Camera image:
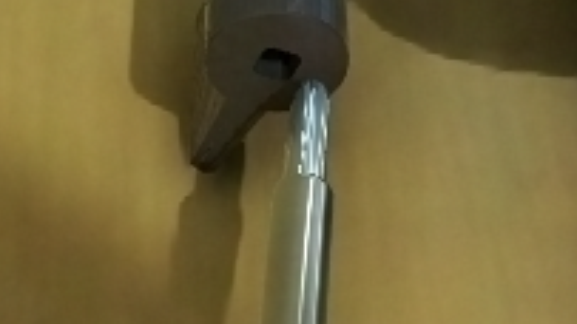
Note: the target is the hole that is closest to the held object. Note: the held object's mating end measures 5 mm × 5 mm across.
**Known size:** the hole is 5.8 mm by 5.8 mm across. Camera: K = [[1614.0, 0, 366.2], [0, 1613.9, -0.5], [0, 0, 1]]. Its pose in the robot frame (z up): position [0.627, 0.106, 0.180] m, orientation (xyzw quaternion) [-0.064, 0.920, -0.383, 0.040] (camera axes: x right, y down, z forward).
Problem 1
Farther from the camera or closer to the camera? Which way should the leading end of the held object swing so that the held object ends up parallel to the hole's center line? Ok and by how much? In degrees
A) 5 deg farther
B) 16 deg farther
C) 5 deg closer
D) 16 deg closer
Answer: C
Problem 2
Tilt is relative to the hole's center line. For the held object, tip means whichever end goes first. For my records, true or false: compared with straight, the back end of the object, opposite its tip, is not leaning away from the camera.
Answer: True
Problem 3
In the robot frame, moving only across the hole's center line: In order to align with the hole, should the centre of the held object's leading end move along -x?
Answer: No
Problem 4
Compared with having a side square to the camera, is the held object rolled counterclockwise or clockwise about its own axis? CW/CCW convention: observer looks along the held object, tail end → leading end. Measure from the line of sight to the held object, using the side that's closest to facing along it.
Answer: Clockwise
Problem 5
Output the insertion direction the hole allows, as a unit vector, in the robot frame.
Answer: [0.19, -0.98, 0.00]
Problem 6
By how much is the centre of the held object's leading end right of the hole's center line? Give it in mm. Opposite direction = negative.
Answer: 4.8
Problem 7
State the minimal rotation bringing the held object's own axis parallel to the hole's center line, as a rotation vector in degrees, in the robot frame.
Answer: [-5, -1, 4]
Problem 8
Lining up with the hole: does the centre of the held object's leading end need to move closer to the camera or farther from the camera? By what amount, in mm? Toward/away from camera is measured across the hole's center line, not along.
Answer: Closer, 0.2 mm
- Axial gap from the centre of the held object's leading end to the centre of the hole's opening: 2.6 mm
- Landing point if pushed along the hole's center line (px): [311, 65]
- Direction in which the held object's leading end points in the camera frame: [0.03, -0.63, 0.77]
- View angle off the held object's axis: 42 deg
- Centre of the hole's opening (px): [277, 64]
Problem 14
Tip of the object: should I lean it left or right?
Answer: Left.
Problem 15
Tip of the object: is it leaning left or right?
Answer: Right.
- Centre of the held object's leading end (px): [312, 78]
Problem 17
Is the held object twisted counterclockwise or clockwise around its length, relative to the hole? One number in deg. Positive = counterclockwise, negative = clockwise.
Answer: 4
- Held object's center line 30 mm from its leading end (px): [299, 243]
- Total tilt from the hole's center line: 7 deg
